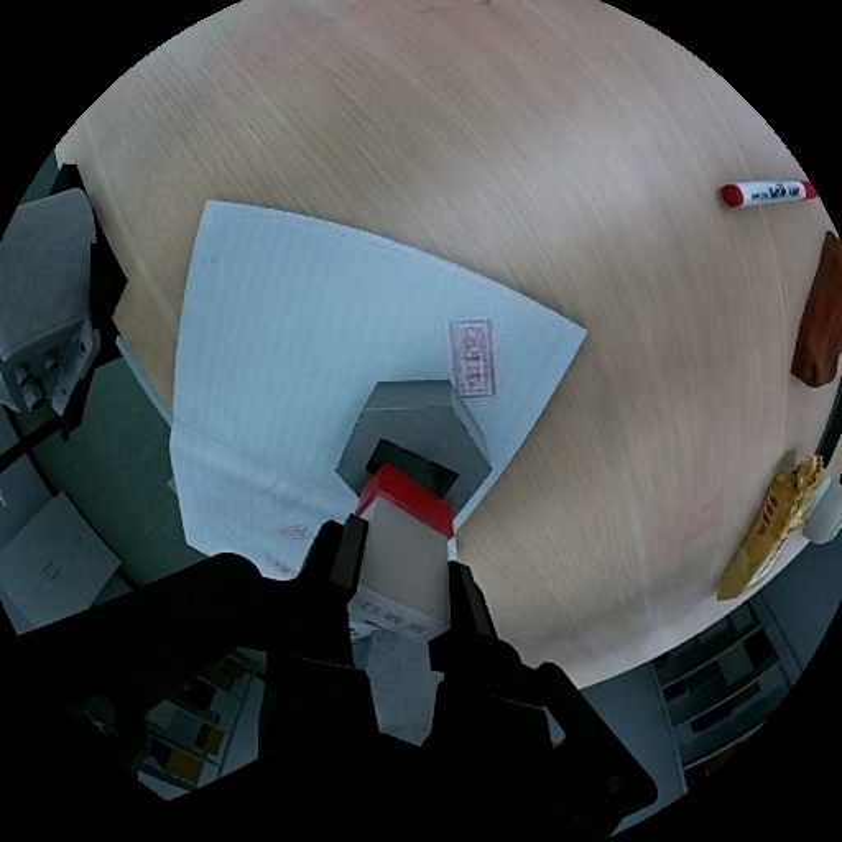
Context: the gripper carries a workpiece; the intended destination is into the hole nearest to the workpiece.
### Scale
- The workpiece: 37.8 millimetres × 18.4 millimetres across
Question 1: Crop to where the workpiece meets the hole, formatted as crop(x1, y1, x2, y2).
crop(270, 390, 540, 660)
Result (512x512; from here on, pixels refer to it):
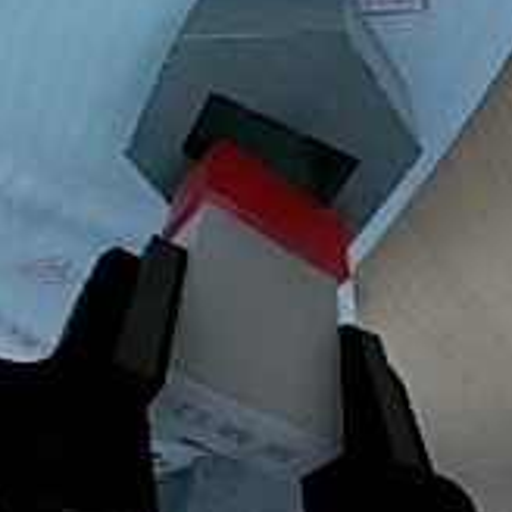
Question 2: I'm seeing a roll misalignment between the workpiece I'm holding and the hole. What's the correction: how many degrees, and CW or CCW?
11° CCW
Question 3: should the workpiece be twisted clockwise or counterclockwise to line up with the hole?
counterclockwise
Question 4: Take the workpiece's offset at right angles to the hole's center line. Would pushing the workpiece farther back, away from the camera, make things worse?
Yes
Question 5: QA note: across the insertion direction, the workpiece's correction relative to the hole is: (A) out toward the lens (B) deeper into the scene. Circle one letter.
A
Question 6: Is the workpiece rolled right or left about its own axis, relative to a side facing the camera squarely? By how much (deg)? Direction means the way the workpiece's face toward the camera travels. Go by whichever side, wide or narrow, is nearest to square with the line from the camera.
32° right
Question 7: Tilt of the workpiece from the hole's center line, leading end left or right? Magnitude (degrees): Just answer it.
1° left
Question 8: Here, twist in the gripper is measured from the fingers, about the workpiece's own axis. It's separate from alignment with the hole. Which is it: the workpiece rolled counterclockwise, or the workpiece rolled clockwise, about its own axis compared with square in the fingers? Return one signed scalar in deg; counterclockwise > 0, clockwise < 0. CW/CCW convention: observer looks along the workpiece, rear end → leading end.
-7
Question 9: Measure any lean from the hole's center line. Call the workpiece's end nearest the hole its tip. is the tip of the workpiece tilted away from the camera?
yes
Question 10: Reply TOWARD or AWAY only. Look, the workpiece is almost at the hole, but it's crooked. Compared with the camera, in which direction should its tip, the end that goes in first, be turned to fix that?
TOWARD
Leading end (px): (262, 205)
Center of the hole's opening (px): (269, 157)
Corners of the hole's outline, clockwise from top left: (210, 90), (362, 160), (322, 215), (179, 152)
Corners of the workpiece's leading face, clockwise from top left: (220, 136), (347, 221), (299, 265), (176, 187)
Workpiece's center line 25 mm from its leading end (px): (254, 274)
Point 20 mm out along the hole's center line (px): (261, 212)
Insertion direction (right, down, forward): [0.06, -0.44, 0.90]
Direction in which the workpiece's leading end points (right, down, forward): [0.03, -0.36, 0.93]
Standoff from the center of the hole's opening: 3.2 mm
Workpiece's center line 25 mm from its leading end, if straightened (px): (251, 281)
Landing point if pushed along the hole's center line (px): (263, 197)
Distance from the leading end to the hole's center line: 12.3 mm
